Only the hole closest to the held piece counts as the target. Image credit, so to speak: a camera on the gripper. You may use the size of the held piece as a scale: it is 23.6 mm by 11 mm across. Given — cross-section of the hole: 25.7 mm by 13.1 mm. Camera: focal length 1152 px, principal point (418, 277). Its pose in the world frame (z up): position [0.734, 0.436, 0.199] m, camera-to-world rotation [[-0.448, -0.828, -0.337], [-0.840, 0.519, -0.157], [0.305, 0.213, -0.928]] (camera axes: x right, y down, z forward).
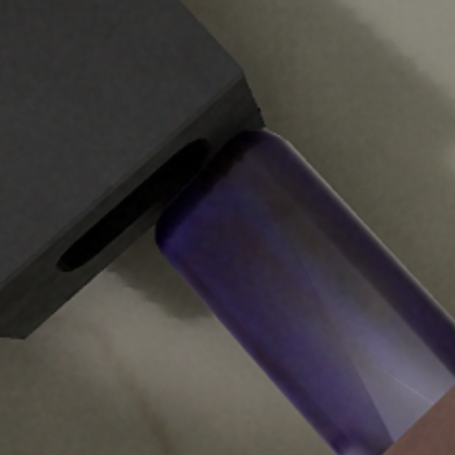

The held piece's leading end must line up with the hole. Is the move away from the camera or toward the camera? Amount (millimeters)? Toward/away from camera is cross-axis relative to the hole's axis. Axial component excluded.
Toward, 10.1 mm
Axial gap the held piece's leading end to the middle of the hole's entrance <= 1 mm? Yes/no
Yes
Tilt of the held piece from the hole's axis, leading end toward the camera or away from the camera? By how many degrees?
Away, 11°
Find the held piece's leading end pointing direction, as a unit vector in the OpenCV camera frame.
[-0.66, -0.71, 0.22]
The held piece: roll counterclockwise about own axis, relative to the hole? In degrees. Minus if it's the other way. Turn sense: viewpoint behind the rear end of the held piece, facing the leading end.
14
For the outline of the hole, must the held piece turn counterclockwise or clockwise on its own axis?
Clockwise
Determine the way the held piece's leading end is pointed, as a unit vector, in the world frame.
[0.82, 0.15, -0.56]
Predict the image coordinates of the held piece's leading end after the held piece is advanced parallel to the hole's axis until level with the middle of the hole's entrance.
(201, 171)
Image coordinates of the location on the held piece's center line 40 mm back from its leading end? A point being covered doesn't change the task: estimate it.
(391, 382)
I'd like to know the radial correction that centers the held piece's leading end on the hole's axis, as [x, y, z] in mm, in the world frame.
[2.1, 10.2, 9.4]
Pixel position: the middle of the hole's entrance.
(135, 205)
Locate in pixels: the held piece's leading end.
(204, 175)
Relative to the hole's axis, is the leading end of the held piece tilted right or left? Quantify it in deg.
Right, 1°
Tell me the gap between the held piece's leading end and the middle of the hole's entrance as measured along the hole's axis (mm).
0.8 mm
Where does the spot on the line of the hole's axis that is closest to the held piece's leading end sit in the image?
(138, 210)
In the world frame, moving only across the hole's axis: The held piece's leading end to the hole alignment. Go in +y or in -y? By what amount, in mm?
+y, 10.2 mm
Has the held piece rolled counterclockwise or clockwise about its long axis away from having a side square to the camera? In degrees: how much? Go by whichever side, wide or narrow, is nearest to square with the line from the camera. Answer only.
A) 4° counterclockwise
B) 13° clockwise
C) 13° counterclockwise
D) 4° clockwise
C
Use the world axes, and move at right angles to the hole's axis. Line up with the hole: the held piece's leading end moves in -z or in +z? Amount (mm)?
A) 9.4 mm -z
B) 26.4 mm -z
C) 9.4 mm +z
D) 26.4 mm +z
C
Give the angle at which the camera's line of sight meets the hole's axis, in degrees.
76°
